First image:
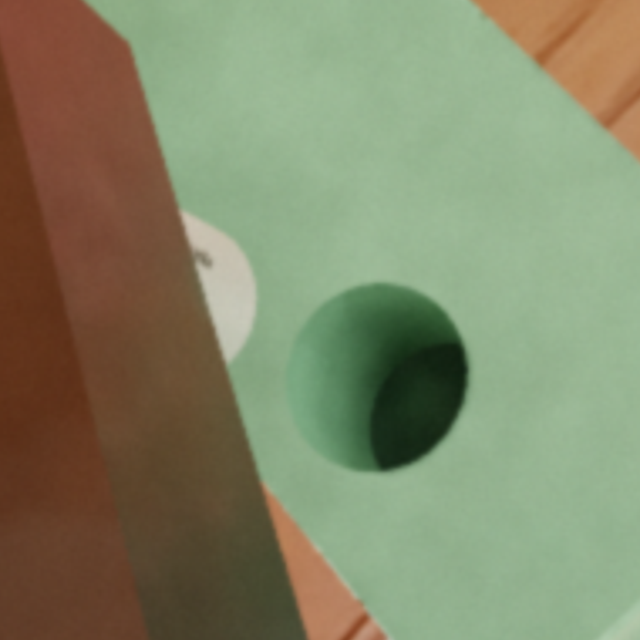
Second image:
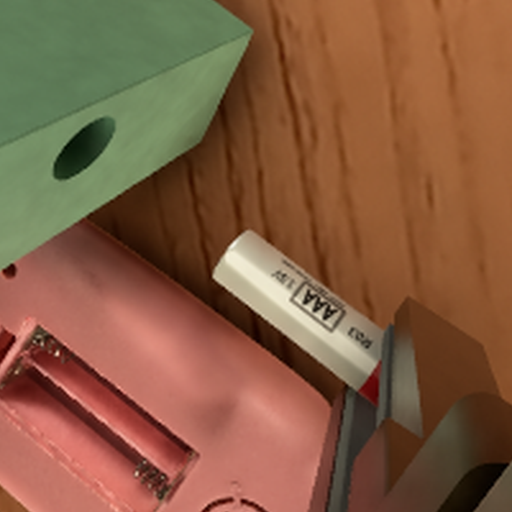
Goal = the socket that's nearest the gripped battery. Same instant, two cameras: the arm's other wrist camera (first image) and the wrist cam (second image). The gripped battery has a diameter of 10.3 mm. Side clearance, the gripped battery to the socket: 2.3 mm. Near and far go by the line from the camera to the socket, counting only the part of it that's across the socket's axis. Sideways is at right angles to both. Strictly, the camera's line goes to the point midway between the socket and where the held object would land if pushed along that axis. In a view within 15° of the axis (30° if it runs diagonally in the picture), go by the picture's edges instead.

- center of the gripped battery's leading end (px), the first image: (183, 305)
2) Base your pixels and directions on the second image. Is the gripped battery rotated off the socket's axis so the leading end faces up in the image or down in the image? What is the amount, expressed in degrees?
1 deg down
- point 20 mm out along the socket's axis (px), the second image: (167, 214)
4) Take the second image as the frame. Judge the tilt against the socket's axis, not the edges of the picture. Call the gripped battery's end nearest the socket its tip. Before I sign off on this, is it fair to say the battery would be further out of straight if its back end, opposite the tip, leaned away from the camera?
No
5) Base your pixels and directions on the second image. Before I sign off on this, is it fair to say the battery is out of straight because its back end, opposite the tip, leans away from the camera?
No
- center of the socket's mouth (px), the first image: (375, 376)
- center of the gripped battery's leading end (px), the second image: (231, 252)
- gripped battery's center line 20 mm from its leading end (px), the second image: (322, 323)
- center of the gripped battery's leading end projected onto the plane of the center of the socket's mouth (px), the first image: (349, 404)
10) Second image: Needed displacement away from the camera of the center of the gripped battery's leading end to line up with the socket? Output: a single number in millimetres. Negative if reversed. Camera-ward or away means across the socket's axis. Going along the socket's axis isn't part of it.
2.3
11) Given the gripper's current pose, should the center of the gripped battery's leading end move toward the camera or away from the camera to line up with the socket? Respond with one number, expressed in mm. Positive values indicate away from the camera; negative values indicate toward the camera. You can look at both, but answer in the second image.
2.3
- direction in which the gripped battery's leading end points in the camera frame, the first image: [0.37, 0.29, 0.89]
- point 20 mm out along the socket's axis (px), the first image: (289, 319)
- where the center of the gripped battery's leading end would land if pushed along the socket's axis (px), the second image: (88, 137)
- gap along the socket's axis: 33.8 mm
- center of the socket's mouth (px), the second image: (85, 148)
